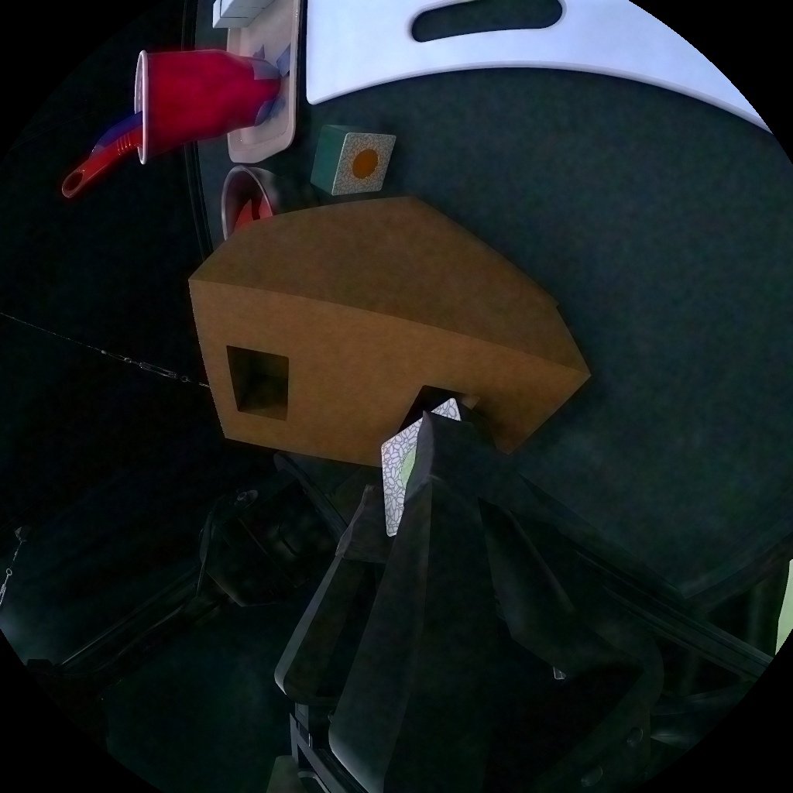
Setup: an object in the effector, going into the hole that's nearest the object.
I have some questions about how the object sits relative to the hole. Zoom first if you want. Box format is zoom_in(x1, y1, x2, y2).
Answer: zoom_in(380, 360, 530, 510)
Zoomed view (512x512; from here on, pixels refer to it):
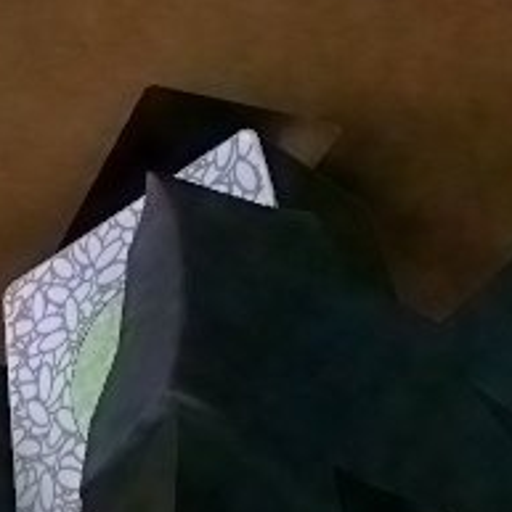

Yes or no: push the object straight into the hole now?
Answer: No. Tilt the object's tail end 6.2° left, pivoting on its leading end. Turn it 27.6° counterclockwise, as seen from its tail end. Then slide it straight in.

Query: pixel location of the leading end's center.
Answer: (182, 245)

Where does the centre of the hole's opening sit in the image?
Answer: (182, 207)

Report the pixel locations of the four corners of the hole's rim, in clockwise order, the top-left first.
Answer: (147, 83), (346, 126), (207, 300), (42, 274)

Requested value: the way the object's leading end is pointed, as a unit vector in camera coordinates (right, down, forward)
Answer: [-0.08, -0.75, 0.66]

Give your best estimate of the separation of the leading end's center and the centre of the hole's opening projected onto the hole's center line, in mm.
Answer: 5.0 mm

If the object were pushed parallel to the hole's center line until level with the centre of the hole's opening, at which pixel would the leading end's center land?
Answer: (180, 207)

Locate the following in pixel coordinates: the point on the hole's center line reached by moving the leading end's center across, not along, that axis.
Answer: (184, 245)

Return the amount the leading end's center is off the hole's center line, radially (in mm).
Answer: 0.2 mm
